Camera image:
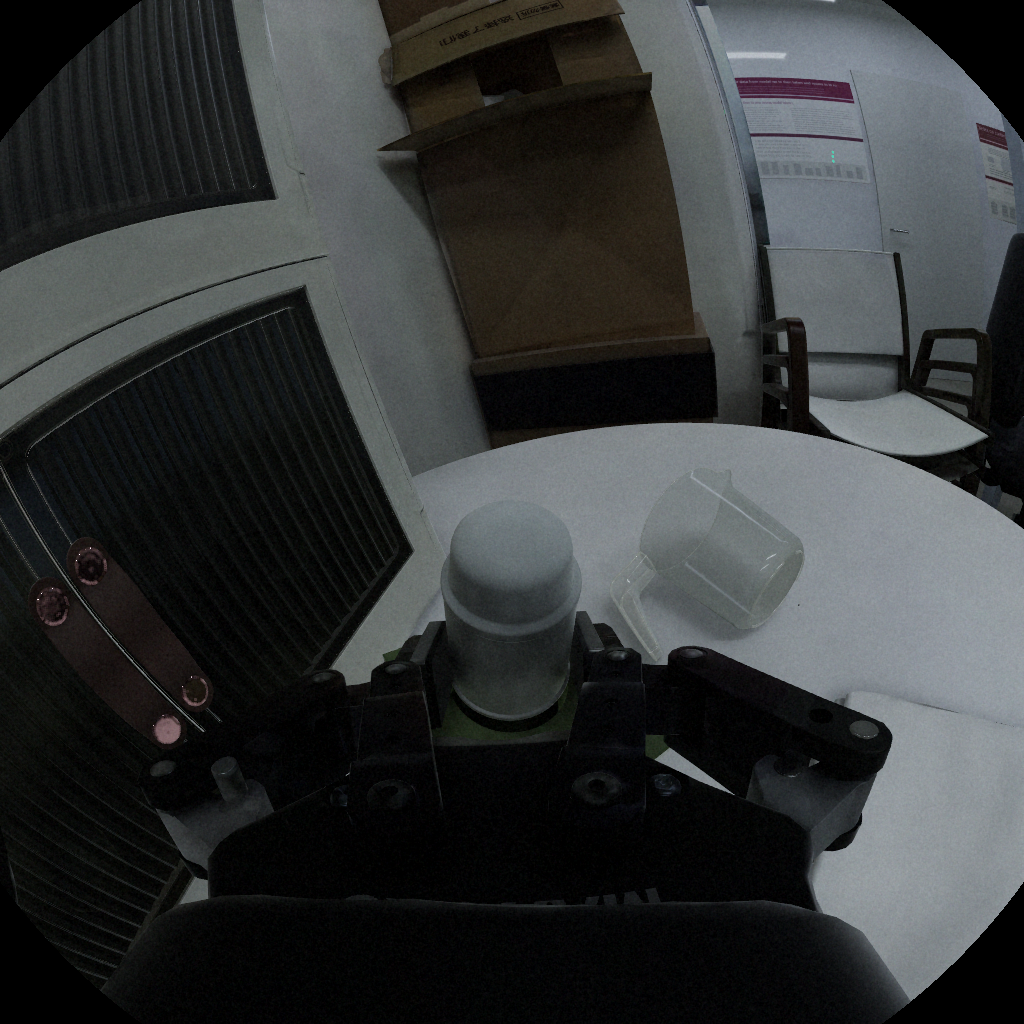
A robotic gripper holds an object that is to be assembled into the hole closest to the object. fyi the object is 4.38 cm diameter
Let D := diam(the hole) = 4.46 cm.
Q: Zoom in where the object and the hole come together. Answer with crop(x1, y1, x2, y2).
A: crop(330, 430, 750, 850)
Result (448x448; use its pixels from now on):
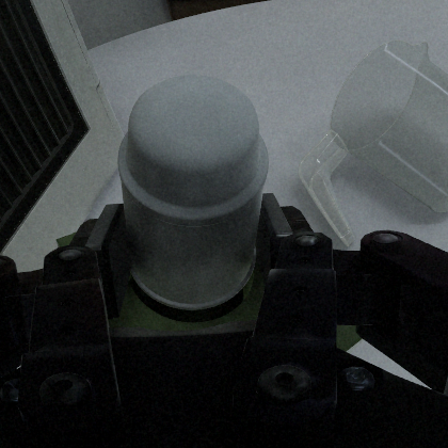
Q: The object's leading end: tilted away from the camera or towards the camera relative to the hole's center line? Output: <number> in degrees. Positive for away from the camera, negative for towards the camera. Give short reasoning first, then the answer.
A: If it were straight, the object would be seen about 32° from end-on
It's seen about 26° from end-on
Its tail end leans 32 - 26 = 6° towards the camera, so its leading end points away from the camera
So: 6
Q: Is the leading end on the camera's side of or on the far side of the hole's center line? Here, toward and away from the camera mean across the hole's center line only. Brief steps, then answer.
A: Leading end at x=191, y=252, hole at x=190, y=264
Gap along the axis ≈ 5.0 mm
Pushed straight in, it lands at x=190, y=259
Its miss has a component of 5.0 px away from the camera
Scale that way ≈ 2.41 px/mm
Offset = 5.0 / 2.41 = 2.1 mm
So: far side
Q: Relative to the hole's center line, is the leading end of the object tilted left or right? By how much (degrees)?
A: 3° right
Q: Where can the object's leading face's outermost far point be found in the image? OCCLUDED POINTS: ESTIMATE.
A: x=199, y=199
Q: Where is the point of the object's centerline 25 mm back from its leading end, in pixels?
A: x=192, y=215
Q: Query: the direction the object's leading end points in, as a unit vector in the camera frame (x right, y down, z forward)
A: [-0.03, 0.73, 0.69]
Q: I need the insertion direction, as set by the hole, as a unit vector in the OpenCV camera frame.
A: [-0.09, 0.79, 0.61]
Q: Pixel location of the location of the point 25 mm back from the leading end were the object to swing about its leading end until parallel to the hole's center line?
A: x=198, y=208
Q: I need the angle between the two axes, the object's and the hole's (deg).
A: 7
